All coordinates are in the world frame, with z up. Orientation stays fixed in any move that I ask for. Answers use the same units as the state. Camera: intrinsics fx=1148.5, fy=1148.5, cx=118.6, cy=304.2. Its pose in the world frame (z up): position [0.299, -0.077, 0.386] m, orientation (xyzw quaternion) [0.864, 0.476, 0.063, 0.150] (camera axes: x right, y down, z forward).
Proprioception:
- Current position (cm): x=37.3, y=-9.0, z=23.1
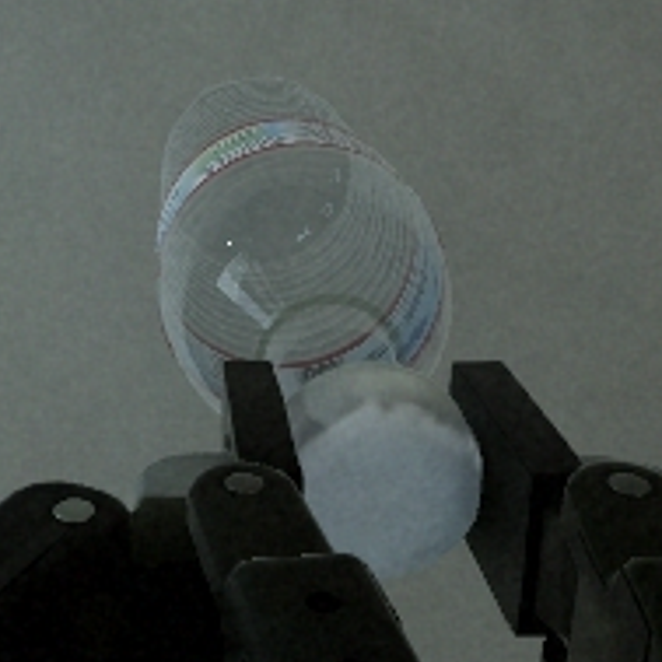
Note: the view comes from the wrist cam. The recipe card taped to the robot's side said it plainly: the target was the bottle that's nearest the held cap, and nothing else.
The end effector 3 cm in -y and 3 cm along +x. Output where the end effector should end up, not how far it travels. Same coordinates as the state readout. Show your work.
Now at x=37.3, y=-9.0, z=23.1
Move by x=3.0, y=-3.0, z=0.0
x: 37.3 + 3.0 = 40.3
y: -9.0 - 3.0 = -12.0
z: 23.1 + 0.0 = 23.1
Answer: x=40.3, y=-12.0, z=23.1
